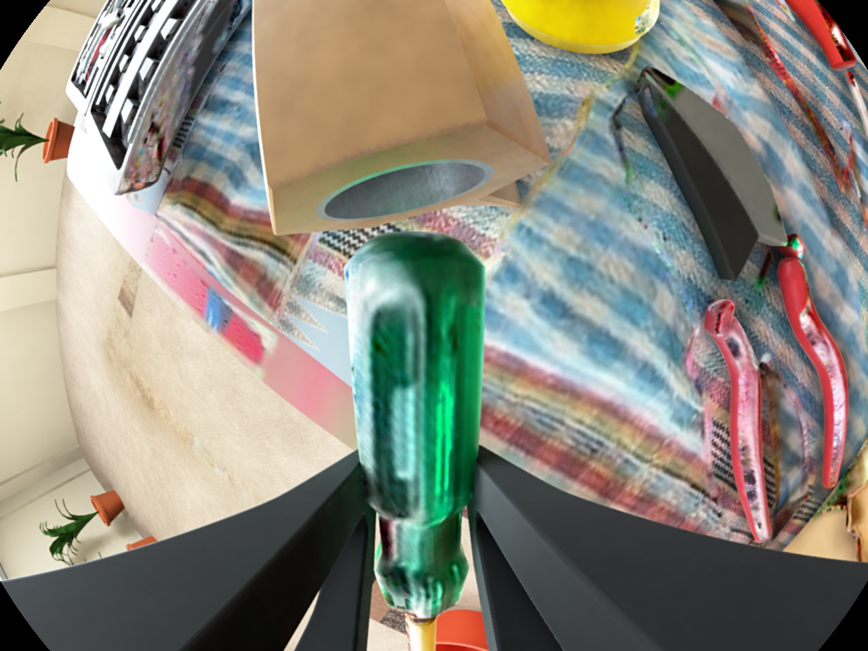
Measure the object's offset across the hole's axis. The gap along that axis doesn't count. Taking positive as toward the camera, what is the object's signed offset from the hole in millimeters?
-2 mm
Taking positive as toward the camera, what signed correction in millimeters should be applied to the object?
+2 mm
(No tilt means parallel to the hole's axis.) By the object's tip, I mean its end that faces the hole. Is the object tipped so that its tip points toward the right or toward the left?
Its tip points toward the right.
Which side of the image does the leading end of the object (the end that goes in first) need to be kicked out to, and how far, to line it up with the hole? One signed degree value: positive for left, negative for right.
13°
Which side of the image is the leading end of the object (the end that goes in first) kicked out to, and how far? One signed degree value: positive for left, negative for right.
-13°
